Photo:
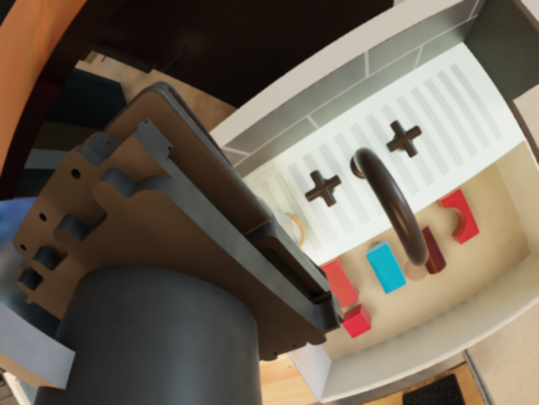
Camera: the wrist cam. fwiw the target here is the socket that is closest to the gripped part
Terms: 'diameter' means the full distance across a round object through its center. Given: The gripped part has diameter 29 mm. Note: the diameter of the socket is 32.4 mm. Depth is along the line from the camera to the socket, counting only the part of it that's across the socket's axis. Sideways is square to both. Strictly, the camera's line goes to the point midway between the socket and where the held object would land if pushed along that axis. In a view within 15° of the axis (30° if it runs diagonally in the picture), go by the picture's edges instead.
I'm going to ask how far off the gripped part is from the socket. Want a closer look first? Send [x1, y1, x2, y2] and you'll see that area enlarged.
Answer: [230, 170, 340, 280]
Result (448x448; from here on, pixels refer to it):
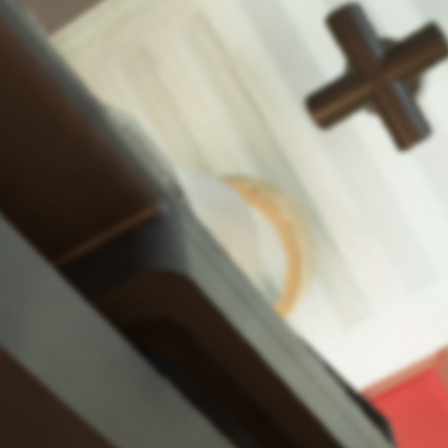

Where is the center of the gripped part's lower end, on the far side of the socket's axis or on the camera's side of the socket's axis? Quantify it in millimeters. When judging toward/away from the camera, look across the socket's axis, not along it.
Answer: 9 mm to the camera's side

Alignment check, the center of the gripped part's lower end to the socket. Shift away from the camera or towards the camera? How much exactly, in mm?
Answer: 9 mm away

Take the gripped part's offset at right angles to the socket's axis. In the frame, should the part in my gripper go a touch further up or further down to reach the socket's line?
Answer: down

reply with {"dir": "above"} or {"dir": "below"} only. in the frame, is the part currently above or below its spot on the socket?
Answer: {"dir": "above"}

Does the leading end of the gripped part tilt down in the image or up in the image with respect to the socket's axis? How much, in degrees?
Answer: 8° down

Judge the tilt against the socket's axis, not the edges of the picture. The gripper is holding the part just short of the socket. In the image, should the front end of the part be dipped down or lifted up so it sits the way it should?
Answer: up
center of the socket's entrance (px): (218, 265)
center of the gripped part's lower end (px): (191, 244)
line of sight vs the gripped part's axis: 19°
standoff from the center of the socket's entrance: 33 mm
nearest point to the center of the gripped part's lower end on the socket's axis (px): (171, 291)
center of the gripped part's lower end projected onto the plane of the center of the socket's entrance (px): (236, 223)
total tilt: 9°
